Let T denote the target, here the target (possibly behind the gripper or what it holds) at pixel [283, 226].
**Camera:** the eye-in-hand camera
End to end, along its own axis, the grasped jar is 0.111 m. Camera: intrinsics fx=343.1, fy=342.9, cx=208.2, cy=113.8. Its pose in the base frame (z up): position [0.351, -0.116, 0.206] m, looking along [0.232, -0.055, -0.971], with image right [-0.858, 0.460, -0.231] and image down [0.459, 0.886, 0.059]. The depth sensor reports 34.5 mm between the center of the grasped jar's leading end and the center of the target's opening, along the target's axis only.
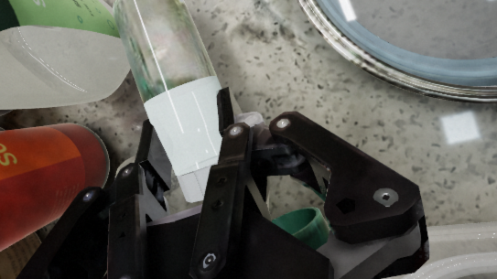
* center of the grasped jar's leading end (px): (218, 187)
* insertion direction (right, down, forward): [0.46, 0.88, -0.09]
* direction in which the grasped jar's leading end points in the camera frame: [0.37, 0.93, -0.03]
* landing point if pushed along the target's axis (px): (248, 247)
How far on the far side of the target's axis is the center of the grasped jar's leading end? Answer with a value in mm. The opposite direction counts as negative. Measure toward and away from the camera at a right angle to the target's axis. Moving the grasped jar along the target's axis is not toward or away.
-5
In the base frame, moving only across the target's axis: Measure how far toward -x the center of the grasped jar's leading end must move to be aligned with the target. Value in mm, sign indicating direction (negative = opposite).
+20
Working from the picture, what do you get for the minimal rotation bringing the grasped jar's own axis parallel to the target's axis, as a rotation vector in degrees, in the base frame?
[2, 0, 6]
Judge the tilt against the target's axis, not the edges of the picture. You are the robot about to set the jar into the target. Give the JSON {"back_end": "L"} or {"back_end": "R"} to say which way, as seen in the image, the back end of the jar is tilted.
{"back_end": "R"}
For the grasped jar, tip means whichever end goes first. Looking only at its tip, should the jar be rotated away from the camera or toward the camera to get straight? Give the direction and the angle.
Toward the camera, 3°
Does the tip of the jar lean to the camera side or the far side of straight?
It leans to the far side, by 3°.
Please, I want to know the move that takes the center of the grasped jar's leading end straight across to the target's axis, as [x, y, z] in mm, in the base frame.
[-19.7, 0.2, -10.5]
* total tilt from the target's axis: 7°
